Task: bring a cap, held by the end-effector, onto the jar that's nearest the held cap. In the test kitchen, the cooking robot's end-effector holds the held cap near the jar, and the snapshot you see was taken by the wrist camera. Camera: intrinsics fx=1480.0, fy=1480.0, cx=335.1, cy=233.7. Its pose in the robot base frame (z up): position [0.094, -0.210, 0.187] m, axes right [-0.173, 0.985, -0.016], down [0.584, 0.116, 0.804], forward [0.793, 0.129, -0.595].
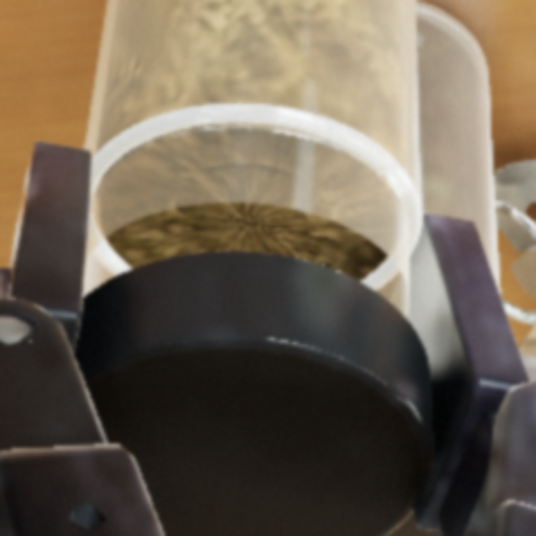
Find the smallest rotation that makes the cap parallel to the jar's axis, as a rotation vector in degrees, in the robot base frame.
[0, 8, 0]
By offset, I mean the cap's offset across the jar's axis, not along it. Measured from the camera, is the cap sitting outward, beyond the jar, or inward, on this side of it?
Outward
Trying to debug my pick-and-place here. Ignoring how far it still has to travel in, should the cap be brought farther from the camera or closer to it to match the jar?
Closer
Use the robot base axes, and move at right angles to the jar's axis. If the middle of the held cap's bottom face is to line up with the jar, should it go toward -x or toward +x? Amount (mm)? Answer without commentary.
-x, 2.0 mm
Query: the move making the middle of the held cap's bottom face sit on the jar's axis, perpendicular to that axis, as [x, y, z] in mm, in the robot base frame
[-2.0, -0.3, 0.0]
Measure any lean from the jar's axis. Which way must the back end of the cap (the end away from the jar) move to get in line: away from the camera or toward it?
Away from the camera
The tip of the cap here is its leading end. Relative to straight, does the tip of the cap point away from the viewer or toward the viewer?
away
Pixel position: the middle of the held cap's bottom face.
(239, 381)
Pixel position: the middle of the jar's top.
(248, 231)
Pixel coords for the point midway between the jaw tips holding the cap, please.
(243, 239)
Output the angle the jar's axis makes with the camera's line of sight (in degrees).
54°
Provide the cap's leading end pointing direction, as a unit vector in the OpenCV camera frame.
[0.00, -0.71, 0.70]
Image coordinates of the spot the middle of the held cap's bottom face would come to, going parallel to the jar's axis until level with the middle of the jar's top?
(248, 241)
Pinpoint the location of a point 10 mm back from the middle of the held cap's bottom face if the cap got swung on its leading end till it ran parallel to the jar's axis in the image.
(234, 457)
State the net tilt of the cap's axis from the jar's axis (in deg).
8°
